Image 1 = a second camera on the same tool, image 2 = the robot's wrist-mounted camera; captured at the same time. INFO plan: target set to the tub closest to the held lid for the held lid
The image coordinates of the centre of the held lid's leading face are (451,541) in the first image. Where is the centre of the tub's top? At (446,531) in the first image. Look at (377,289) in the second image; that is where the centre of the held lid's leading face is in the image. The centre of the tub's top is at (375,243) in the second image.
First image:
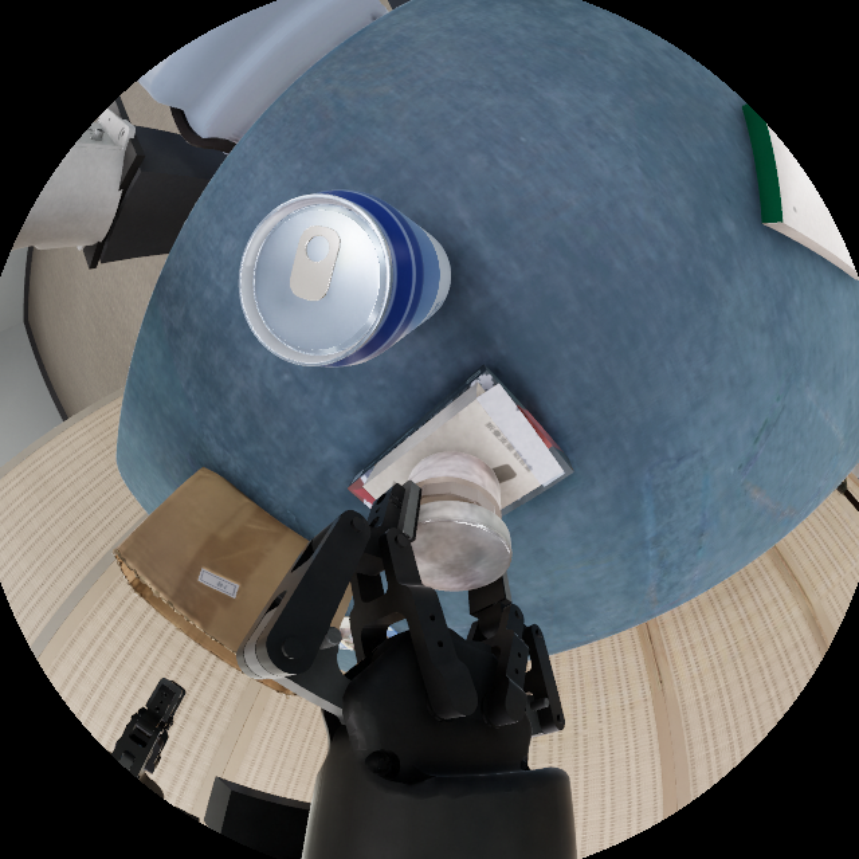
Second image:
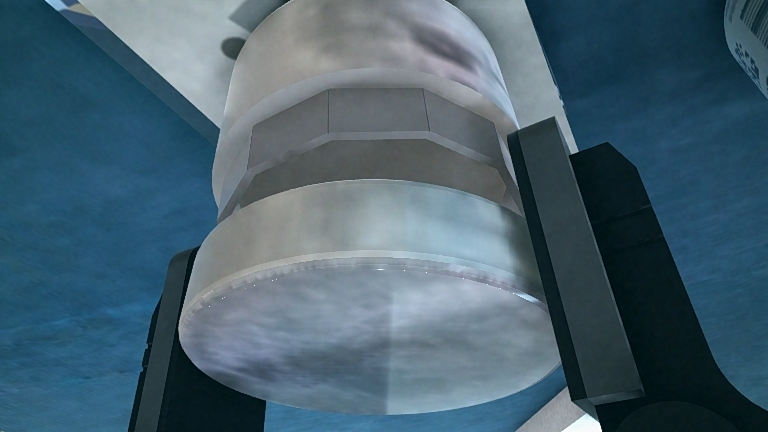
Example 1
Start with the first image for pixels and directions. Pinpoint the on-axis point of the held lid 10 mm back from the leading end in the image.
(450,557)
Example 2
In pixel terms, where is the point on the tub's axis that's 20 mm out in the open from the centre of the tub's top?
(441,561)
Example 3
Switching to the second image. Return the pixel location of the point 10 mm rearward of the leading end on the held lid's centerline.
(376,346)
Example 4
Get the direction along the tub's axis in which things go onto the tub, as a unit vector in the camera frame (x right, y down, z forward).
[-0.06, -0.78, 0.63]
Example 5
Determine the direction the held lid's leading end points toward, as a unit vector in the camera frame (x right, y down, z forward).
[0.01, -0.81, 0.59]
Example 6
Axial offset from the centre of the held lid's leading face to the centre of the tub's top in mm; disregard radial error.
7 mm
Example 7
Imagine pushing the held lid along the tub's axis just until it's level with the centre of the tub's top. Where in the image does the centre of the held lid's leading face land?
(375,254)
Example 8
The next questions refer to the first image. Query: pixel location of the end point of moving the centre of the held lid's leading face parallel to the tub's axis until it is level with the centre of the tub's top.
(452,531)
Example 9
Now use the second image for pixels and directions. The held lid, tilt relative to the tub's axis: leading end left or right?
right
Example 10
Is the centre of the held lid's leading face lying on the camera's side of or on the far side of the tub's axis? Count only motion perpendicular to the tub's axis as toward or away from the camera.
far side
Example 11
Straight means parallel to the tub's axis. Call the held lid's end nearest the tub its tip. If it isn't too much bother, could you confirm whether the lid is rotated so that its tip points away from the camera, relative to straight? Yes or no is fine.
No
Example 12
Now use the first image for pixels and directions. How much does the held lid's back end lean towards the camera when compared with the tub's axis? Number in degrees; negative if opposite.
-3
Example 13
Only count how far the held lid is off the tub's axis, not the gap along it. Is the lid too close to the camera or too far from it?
Too close
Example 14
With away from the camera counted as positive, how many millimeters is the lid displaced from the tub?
-1 mm
